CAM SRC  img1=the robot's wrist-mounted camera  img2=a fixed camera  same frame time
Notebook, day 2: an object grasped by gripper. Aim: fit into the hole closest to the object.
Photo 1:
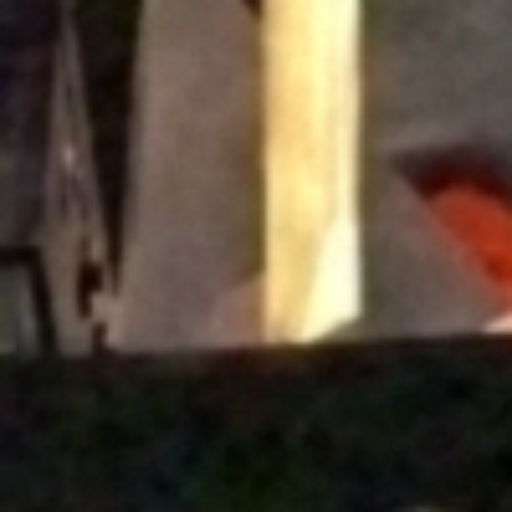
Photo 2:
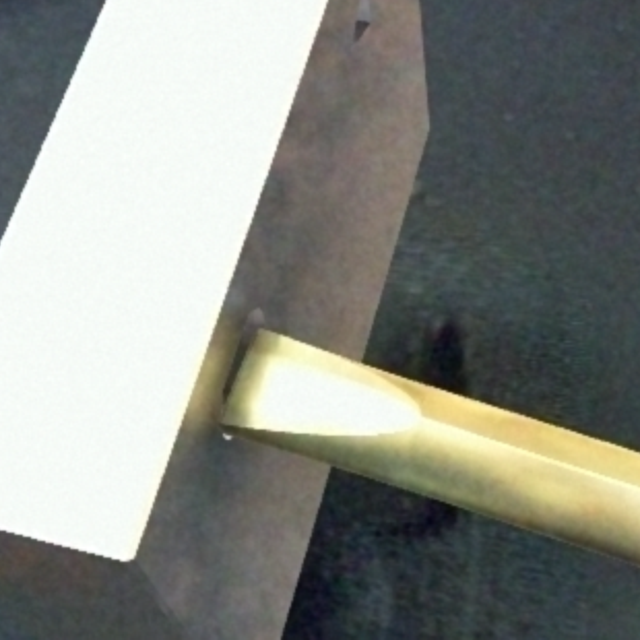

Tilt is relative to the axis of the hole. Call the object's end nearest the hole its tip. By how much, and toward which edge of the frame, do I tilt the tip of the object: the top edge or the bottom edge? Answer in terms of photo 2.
5° toward the bottom edge
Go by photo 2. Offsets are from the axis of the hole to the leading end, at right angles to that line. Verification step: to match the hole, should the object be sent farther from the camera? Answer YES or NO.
YES
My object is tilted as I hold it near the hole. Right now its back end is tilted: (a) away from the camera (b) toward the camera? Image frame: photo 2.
a
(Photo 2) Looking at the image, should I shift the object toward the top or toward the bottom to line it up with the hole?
Shift it toward the top of the image.
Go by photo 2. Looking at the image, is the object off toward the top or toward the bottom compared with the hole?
It's off toward the bottom of the image.
